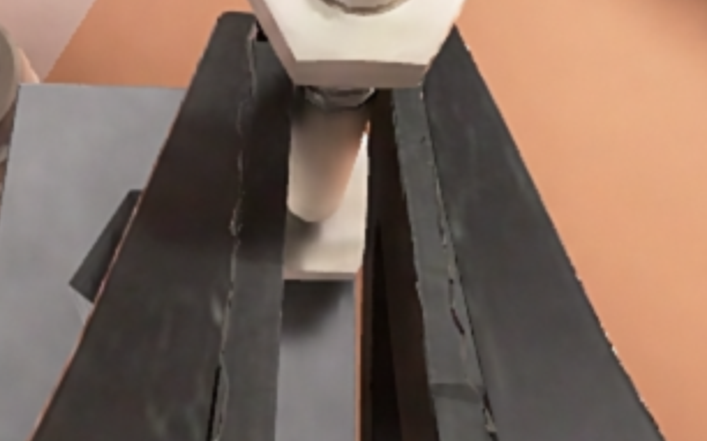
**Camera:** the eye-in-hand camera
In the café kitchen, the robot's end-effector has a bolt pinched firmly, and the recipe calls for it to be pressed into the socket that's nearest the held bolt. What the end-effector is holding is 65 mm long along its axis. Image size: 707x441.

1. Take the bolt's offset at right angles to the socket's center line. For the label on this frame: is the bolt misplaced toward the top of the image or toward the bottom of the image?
Top
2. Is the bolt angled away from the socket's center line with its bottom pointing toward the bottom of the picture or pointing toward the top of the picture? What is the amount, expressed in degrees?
0.3° down
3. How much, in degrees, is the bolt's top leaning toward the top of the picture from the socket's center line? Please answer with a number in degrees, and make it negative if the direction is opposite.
0.3
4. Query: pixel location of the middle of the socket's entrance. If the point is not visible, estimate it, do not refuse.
(172, 286)
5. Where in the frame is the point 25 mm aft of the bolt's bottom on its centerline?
(324, 143)
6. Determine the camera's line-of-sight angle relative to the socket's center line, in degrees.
8.4
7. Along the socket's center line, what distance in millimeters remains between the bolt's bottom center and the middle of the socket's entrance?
Hard to tell from nearly end-on: probably 0 to 10 mm. A side view would help.
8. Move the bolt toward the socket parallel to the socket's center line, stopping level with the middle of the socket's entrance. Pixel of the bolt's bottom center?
(311, 204)
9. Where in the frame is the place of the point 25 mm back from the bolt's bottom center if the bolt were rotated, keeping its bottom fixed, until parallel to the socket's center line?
(322, 144)
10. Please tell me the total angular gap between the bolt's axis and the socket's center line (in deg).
0.5
